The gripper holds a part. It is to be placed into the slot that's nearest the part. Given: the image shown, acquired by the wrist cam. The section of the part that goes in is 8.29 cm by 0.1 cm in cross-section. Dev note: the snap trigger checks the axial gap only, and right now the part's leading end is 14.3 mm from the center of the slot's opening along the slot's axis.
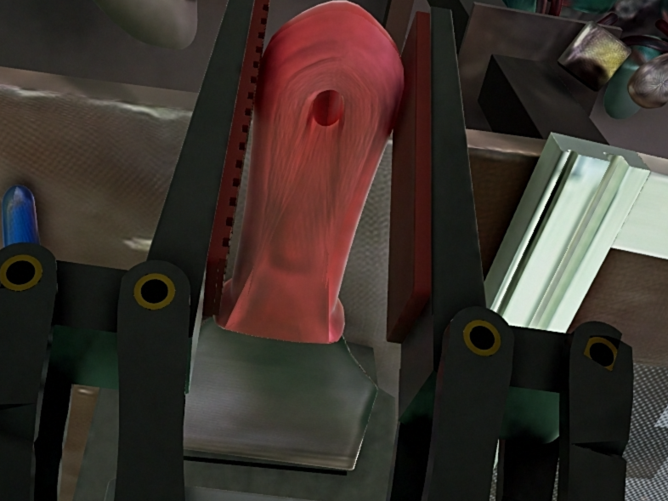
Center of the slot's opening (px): (244, 463)
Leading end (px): (247, 456)
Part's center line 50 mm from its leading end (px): (261, 393)
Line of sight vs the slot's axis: 23°
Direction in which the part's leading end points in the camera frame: [-0.17, 0.67, 0.72]
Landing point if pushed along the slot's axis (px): (244, 471)
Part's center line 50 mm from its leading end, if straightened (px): (261, 395)
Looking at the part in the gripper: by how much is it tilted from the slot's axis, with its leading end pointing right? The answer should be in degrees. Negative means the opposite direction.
0
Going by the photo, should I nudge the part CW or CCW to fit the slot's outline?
Nudge it 2° CCW.
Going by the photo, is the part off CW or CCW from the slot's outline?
It's off 2° CW.
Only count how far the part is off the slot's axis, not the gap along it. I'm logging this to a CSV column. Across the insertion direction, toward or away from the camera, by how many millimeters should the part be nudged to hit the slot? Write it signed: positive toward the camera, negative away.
-2.9
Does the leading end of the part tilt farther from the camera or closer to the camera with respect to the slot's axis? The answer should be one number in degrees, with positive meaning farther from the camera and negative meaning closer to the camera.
-1
